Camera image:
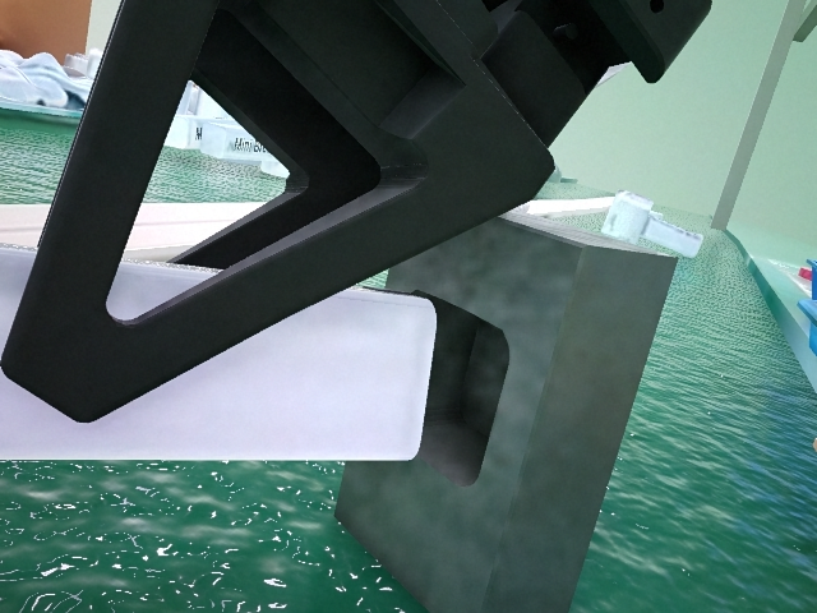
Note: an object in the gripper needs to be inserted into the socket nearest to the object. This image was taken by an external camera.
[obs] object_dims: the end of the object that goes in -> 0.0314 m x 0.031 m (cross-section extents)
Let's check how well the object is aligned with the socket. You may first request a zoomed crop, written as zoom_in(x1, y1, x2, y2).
zoom_in(70, 163, 520, 613)
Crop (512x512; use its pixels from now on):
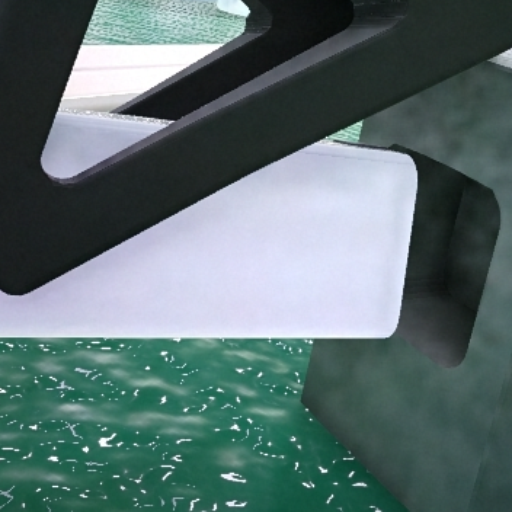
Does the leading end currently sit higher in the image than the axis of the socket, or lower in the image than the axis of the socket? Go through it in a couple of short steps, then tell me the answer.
Leading end at [366, 233], socket at [418, 250]
Gap along the axis ≈ 6.9 mm
Pushed straight in, it lands at [396, 232]
Its miss has a component of 19.5 px toward the top of the picture
Scale that way ≈ 5.64 px/mm
Offset = 19.5 / 5.64 = 3.5 mm
Answer: higher
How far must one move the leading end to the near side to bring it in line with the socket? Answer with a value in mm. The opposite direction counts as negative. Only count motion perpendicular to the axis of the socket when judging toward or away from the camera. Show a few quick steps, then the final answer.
Leading end at [366, 233], socket at [418, 250]
Gap along the axis ≈ 6.9 mm
Pushed straight in, it lands at [396, 232]
Its miss has a component of 21.4 px to the far side
Scale that way ≈ 3.71 px/mm
Offset = 21.4 / 3.71 = 5.8 mm
Answer: 5.8
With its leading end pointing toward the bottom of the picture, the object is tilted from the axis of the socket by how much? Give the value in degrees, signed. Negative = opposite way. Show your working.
Leading end at [366, 233]
20 mm back along its center line: [258, 225]
If it were straight, that would be at [269, 235]
The difference has a component of 10.7 px toward the top of the picture
At about 6.17 px/mm, that's 10.7 / 6.17 = 1.7 mm
Its rear end leans asin(1.7 / 20) = 5° that way, so its leading end points toward the bottom of the picture
Answer: 5
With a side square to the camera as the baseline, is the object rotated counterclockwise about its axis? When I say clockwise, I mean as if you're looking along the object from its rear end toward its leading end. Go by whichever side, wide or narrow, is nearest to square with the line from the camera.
no
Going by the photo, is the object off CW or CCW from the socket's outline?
It's off 11° CCW.
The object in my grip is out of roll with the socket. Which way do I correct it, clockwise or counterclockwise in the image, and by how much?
Clockwise, by 11°.
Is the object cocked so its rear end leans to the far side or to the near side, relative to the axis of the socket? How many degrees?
far side, 12°
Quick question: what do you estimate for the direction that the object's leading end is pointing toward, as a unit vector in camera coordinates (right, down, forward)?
[0.88, 0.10, 0.46]
